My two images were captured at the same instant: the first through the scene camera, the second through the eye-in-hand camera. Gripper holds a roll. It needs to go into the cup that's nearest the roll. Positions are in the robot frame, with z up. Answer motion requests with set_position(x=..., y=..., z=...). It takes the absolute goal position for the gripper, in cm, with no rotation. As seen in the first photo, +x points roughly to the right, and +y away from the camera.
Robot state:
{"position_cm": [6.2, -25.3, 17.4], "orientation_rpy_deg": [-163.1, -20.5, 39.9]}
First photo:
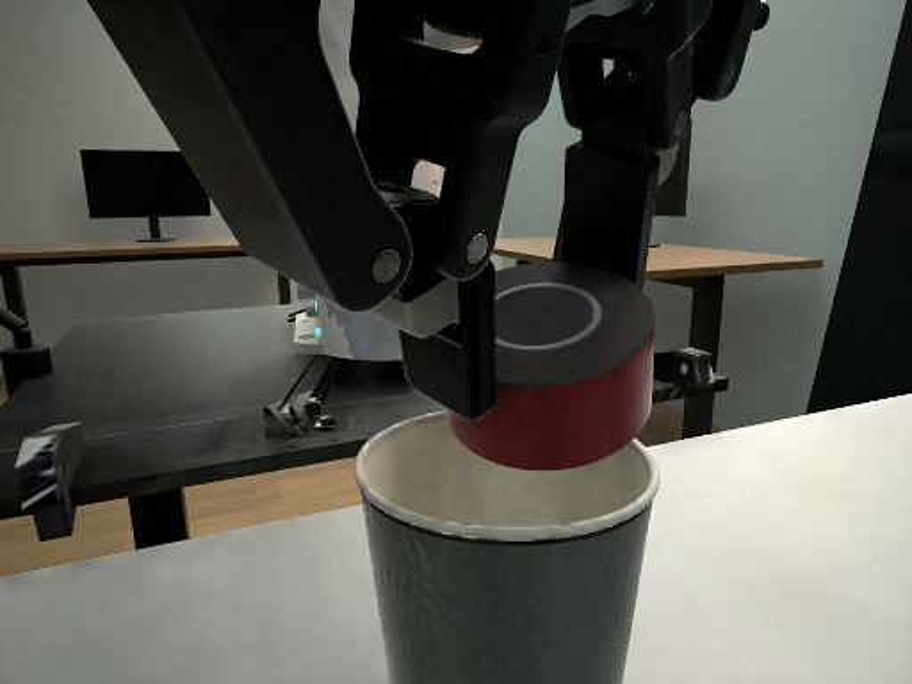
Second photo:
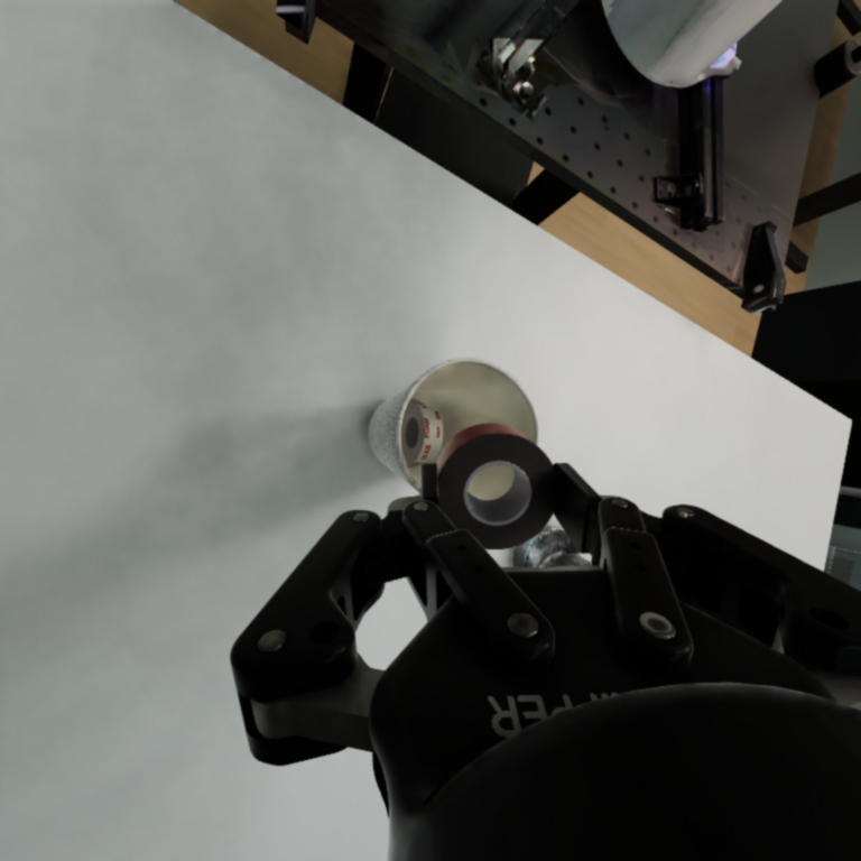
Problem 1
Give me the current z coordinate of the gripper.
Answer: 17.4 cm
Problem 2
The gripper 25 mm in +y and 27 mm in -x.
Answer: set_position(x=3.5, y=-22.8, z=17.4)
